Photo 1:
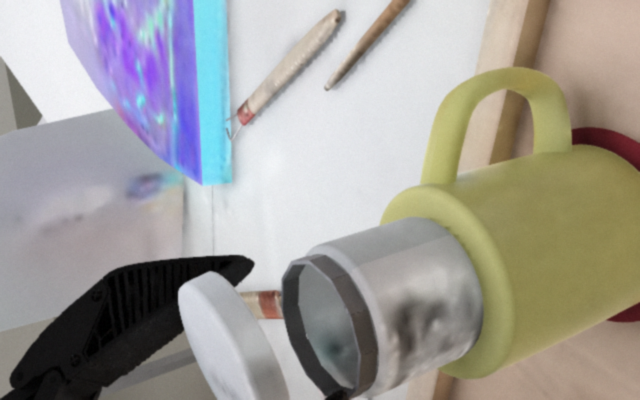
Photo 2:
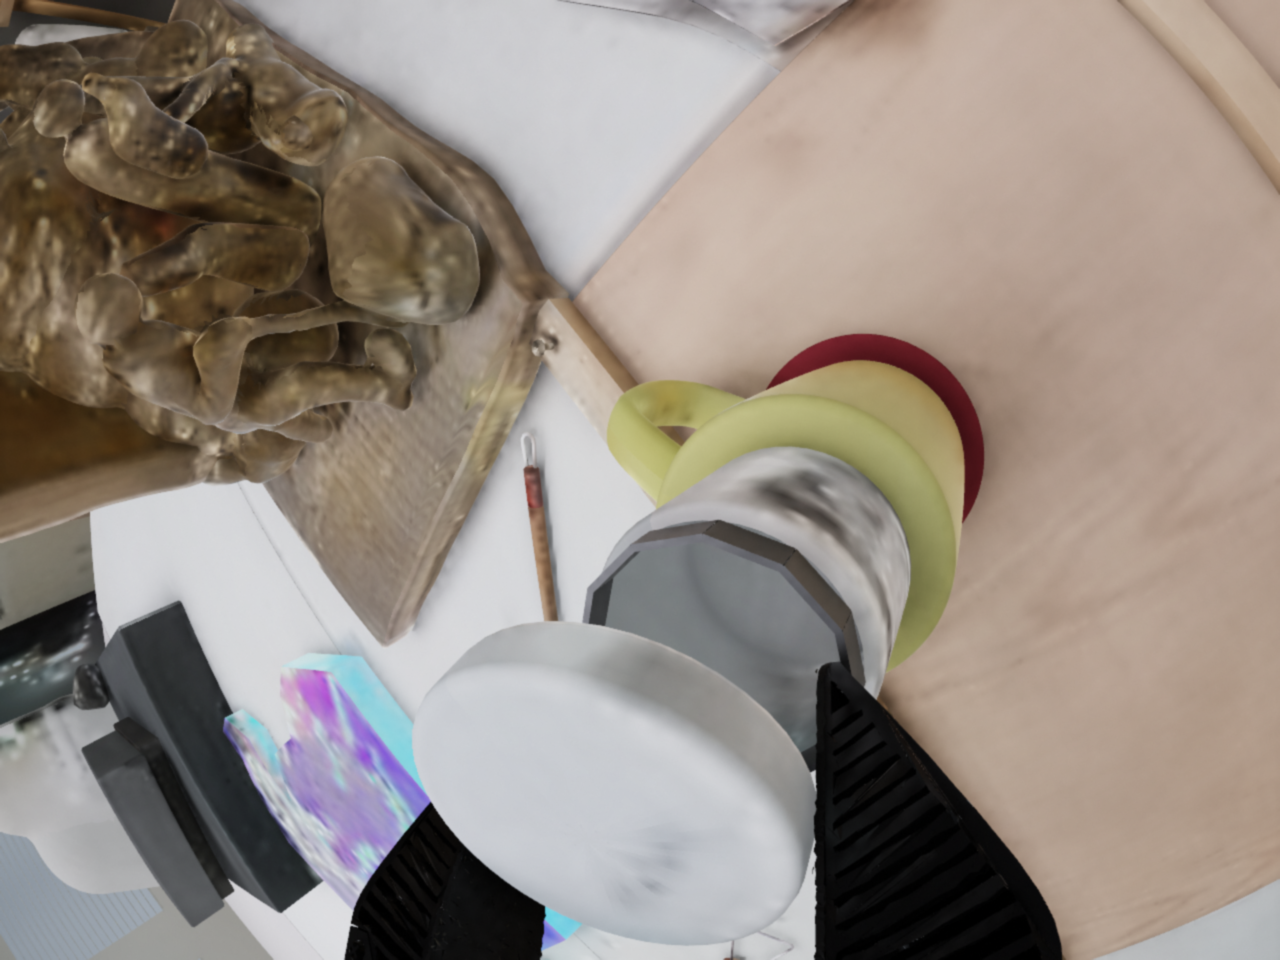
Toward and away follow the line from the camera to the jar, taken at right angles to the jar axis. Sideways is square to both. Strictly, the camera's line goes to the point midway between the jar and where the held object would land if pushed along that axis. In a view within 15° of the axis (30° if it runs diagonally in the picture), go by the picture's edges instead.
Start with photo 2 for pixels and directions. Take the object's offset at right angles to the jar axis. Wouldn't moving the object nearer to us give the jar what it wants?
Yes

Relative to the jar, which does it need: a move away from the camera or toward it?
toward

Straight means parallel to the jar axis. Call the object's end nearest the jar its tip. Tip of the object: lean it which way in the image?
Right
